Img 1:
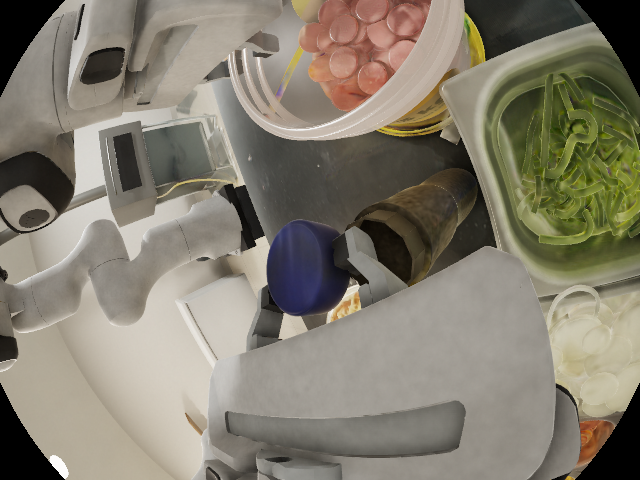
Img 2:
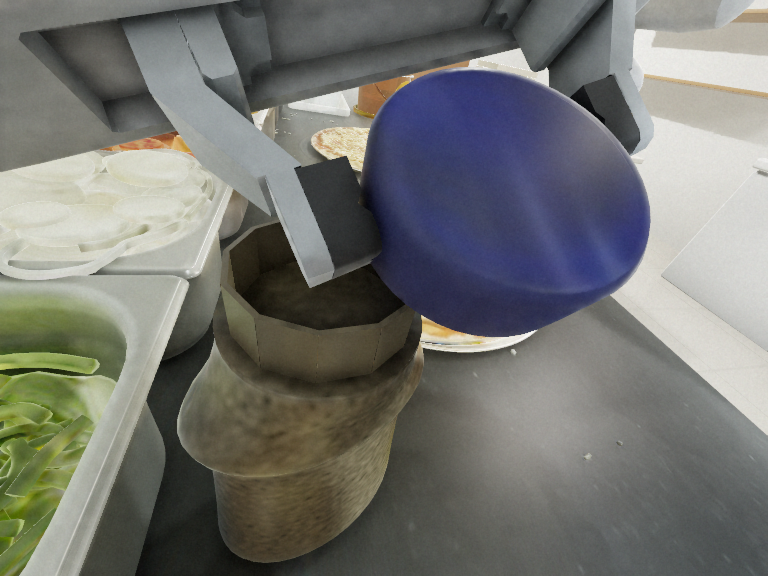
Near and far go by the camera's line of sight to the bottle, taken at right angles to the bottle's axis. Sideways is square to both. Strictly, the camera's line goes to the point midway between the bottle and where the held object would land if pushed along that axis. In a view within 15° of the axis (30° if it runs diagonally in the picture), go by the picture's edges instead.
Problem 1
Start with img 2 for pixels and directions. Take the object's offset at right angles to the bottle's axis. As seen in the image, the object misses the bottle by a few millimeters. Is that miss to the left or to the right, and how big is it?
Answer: To the right, 33.2 mm

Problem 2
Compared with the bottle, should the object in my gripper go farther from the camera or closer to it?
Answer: It should go closer to the camera.

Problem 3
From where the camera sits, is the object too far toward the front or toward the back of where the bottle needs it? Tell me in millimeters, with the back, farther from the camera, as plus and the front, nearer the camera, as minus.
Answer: +7.3 mm

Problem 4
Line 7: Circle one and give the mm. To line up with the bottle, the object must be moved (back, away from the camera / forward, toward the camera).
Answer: Forward, toward the camera, 7.3 mm

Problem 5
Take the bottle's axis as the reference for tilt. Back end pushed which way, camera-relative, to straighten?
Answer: Away from the camera.

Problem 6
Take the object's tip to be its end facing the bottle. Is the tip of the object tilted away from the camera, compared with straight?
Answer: Yes

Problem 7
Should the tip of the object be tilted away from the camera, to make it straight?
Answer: No
